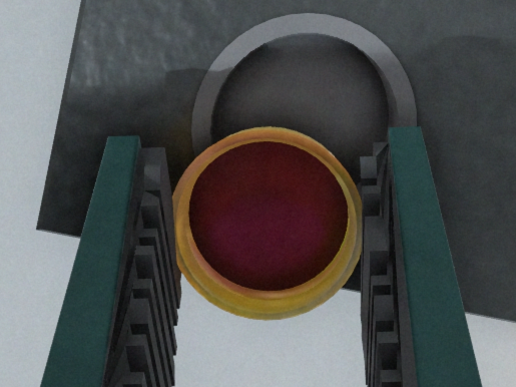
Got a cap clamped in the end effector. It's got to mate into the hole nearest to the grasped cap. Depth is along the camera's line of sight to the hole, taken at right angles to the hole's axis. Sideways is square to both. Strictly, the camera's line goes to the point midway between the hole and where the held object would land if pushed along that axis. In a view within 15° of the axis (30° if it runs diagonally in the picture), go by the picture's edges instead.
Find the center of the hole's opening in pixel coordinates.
(305, 128)
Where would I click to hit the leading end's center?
(269, 210)
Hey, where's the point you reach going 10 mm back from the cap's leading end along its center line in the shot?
(266, 227)
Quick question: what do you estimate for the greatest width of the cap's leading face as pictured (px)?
171 px
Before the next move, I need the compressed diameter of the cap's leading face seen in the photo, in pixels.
165 px
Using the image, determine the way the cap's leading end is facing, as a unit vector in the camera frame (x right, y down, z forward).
[0.04, -0.25, 0.97]
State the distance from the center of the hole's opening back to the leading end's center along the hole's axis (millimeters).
4.0 mm
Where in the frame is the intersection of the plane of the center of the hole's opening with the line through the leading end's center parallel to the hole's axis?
(265, 202)
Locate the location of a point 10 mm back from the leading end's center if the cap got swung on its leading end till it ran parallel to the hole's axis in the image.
(278, 230)
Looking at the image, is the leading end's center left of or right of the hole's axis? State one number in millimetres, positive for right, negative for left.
-10.6
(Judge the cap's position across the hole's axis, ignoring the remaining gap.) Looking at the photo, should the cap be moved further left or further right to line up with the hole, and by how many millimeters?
Further right, 10.6 mm
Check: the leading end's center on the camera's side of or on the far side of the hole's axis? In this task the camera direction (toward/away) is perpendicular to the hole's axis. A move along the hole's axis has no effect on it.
far side
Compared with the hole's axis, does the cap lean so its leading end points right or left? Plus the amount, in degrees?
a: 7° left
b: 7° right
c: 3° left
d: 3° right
b
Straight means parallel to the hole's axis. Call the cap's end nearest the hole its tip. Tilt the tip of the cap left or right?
Left
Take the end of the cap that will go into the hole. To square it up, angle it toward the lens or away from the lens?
Toward the lens
